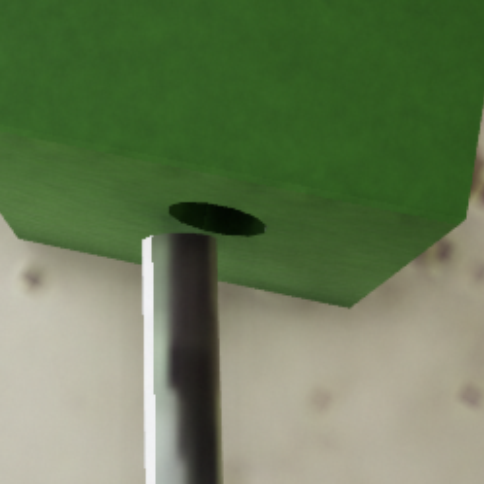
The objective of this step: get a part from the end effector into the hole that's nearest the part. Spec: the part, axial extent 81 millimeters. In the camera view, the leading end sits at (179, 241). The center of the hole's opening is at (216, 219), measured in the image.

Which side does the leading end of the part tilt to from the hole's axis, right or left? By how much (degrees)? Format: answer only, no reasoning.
Left, 13.2°
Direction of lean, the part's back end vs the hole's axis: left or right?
Right
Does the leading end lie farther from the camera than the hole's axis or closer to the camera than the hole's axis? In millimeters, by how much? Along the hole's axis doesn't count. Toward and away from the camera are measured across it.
Farther, 4.7 mm
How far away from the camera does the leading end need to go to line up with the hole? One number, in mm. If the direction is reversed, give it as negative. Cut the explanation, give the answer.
-4.7
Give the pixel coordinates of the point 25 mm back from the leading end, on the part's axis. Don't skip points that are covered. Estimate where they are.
(183, 450)
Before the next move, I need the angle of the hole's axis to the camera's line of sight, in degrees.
74.0°
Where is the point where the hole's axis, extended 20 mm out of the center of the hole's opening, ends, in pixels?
(181, 388)
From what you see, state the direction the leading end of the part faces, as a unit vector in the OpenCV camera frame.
[-0.02, -0.99, 0.17]
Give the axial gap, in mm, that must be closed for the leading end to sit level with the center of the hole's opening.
2.3 mm
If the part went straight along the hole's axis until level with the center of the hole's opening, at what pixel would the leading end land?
(183, 223)
